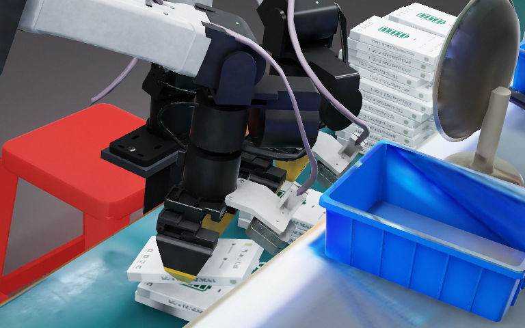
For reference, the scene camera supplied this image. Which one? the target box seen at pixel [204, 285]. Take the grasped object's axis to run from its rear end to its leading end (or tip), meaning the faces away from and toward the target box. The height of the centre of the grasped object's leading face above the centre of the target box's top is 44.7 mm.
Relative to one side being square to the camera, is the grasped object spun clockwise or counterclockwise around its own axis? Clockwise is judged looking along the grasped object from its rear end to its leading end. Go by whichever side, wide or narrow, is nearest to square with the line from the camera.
clockwise
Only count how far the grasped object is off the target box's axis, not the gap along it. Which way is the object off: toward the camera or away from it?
Toward the camera, 26.7 mm.
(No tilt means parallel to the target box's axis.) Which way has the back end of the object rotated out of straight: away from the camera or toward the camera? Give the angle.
Away from the camera, 3.7°
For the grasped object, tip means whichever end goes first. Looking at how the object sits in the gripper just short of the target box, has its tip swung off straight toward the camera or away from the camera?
Its tip has swung 3.7° toward the camera.
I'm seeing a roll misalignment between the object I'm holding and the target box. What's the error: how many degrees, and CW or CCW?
6.2° CCW
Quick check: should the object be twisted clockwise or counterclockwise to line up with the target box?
clockwise
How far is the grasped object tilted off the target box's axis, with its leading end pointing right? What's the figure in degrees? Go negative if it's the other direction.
13.2
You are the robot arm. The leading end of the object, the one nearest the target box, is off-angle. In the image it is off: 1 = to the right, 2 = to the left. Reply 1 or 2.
1
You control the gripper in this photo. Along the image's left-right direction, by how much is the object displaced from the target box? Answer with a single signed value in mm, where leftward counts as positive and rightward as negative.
+11.3 mm
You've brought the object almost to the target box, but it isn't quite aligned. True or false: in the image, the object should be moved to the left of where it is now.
False
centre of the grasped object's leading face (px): [196, 265]
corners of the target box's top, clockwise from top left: [167, 252], [271, 286], [245, 322], [137, 285]
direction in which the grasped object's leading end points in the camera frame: [0.11, 0.90, 0.43]
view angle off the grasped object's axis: 60.3 deg
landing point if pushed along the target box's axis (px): [193, 298]
